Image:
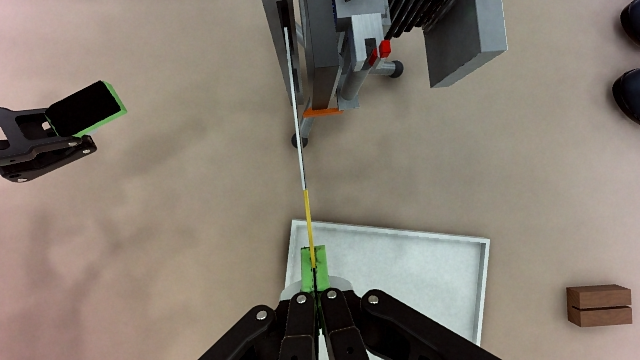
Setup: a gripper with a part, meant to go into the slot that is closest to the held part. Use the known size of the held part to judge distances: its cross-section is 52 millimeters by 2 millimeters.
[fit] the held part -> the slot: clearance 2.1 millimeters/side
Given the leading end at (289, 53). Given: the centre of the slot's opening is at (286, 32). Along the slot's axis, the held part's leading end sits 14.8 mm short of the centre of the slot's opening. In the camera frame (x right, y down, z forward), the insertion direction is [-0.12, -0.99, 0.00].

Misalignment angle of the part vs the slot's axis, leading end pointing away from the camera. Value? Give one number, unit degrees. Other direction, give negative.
+1.1
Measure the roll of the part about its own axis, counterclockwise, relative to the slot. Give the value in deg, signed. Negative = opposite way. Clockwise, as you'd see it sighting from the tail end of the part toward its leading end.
-0.5
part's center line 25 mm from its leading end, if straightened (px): (294, 92)
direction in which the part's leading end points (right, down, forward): [-0.11, -0.99, 0.02]
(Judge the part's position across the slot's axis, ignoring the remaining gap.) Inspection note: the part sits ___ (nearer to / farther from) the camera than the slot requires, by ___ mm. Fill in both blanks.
Nearer to, 2 mm
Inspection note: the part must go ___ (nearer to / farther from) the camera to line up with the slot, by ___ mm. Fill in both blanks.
Farther from, 2 mm
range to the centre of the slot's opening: 18.6 cm
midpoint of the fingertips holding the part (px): (313, 261)
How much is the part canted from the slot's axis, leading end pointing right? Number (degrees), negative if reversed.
+0.6
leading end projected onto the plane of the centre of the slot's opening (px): (287, 31)
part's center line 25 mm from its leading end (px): (294, 92)
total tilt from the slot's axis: 1.3°
